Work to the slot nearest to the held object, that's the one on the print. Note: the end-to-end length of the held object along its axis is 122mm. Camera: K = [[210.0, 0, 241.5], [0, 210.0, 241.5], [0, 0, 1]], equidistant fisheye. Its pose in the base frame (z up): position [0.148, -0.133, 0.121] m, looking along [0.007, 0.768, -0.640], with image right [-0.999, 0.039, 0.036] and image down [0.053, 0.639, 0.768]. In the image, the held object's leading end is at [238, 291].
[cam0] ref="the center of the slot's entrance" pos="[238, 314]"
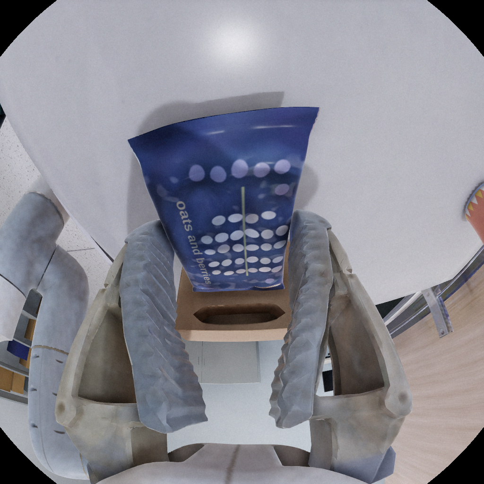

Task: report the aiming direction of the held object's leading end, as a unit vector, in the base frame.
[-0.01, 1.00, -0.01]

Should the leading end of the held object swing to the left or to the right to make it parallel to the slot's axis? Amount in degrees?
0.6° left

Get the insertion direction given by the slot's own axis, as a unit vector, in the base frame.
[0.00, 1.00, 0.00]

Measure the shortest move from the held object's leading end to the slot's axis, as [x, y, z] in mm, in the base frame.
[0.3, 0.0, 14.7]

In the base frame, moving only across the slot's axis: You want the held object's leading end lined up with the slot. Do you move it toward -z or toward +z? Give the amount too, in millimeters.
14.7 mm +z

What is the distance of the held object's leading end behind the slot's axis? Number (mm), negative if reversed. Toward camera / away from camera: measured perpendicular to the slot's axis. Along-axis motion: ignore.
14.6
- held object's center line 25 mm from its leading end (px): [235, 273]
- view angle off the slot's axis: 20.3°
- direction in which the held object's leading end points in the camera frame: [0.05, 0.63, 0.77]
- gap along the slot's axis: 8.3 mm
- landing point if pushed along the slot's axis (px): [238, 296]
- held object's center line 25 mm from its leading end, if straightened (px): [235, 273]
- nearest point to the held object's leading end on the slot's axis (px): [238, 310]
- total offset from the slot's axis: 14.7 mm
